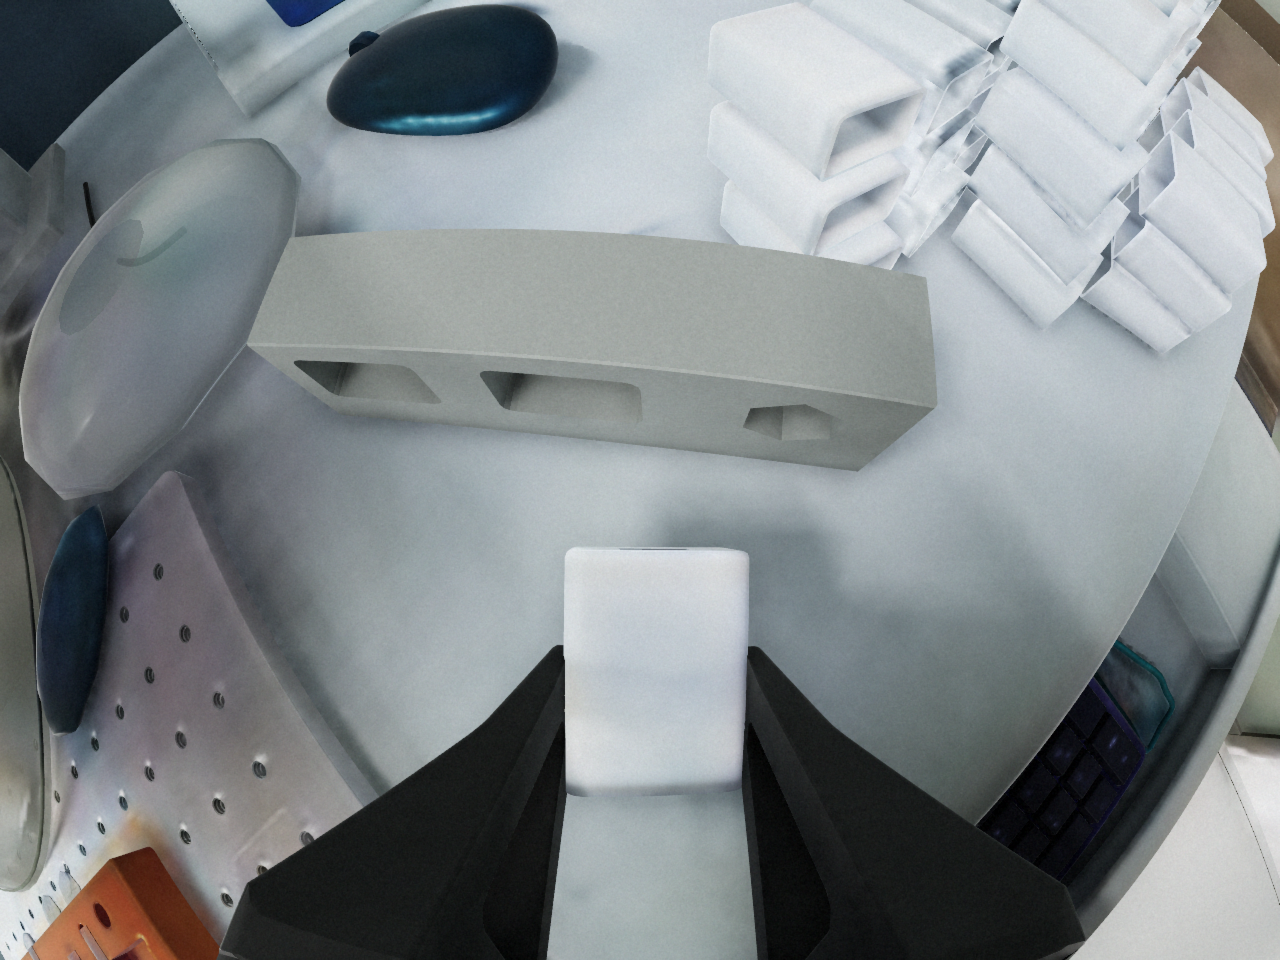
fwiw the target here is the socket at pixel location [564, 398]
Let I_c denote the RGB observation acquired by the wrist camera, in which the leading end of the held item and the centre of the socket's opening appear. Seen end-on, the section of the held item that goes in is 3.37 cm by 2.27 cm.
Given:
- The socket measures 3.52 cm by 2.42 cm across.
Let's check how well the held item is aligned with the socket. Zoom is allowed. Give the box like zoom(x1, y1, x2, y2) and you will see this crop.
zoom(250, 110, 1010, 870)
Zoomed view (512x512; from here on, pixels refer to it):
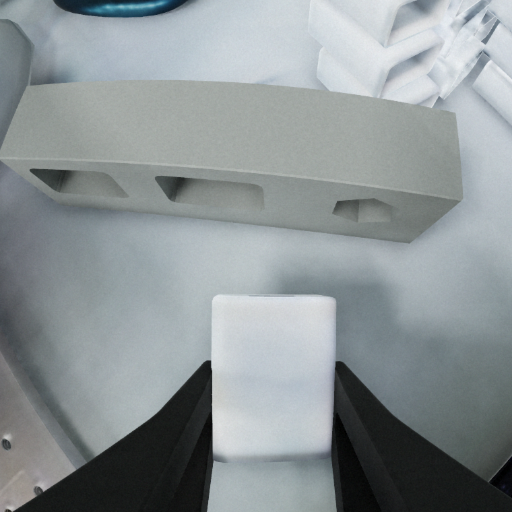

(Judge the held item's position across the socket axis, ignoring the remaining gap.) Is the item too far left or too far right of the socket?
right

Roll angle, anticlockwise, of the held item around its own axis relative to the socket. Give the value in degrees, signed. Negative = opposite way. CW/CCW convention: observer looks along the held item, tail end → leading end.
-7.0

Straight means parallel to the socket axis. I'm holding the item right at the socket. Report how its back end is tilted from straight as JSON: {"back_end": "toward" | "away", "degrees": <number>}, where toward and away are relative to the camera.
{"back_end": "away", "degrees": 8.8}

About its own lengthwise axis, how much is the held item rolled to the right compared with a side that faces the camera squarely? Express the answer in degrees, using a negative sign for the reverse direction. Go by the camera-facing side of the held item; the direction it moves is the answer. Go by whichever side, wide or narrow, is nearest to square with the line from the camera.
+5.9

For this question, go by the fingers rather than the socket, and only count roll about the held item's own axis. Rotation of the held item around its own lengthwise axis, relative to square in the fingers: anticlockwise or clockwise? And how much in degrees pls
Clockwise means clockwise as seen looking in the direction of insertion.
Clockwise, 5.6 deg

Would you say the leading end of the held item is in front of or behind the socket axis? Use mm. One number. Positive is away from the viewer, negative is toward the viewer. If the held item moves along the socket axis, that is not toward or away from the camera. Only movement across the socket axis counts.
-12

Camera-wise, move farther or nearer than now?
Farther

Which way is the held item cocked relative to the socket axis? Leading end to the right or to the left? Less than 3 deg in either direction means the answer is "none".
Left

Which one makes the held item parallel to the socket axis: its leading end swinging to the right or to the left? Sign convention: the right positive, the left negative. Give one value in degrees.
+7.5

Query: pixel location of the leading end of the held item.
(272, 295)

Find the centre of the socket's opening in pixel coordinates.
(211, 194)

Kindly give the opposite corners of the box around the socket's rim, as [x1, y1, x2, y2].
[151, 175, 264, 211]

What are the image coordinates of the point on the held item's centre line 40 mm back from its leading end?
(270, 428)

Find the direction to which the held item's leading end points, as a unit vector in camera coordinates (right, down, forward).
[0.01, -1.00, 0.08]

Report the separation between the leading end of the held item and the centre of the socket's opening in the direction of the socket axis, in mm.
32 mm

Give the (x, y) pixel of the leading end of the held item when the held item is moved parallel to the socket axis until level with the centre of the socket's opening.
(284, 191)

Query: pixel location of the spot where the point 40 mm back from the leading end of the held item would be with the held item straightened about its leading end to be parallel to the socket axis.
(254, 434)
